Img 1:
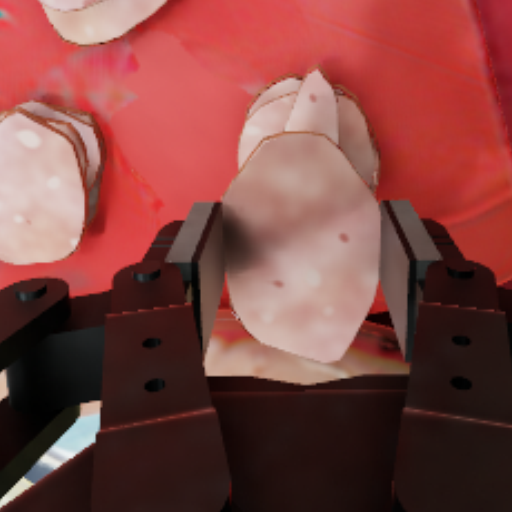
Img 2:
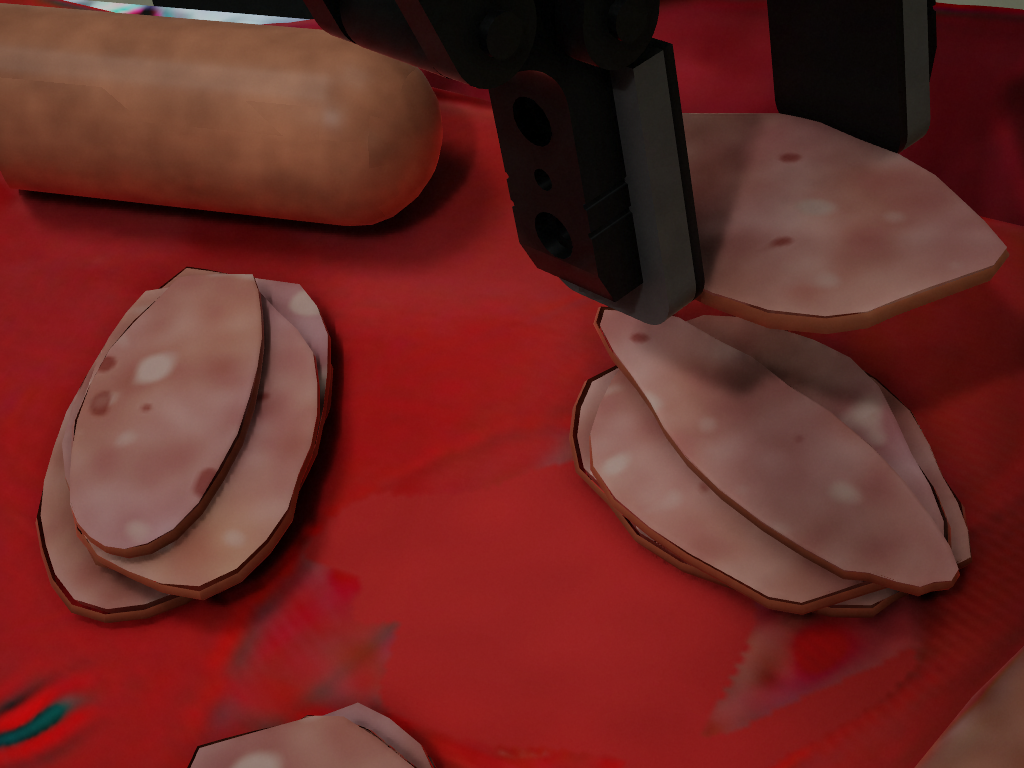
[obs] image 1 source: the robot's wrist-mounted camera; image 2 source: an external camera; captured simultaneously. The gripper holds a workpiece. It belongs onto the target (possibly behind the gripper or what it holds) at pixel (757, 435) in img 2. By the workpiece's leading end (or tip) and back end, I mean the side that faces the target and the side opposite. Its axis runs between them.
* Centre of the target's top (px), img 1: [301, 177]
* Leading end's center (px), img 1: [300, 249]
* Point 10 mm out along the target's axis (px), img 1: [297, 193]
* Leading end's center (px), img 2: [764, 221]
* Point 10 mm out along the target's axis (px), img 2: [754, 390]
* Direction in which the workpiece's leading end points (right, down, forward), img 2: [0.13, 0.78, 0.61]
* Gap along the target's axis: 40 mm
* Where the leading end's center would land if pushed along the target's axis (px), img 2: [771, 417]
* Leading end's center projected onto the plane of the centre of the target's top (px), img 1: [314, 176]
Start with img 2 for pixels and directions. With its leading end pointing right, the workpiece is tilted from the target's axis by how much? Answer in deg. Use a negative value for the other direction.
1
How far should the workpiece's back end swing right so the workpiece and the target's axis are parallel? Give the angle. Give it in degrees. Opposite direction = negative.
1
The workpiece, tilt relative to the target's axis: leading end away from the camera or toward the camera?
Toward
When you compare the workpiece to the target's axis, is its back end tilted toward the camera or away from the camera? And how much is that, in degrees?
Away, 10°
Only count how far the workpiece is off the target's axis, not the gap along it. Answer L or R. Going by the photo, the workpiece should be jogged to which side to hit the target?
L
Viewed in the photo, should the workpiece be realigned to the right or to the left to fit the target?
Left
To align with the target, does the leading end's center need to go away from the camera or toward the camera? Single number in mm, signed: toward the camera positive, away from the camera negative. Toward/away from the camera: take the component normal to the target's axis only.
3
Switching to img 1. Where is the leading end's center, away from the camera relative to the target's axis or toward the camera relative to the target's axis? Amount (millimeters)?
Toward, 1 mm
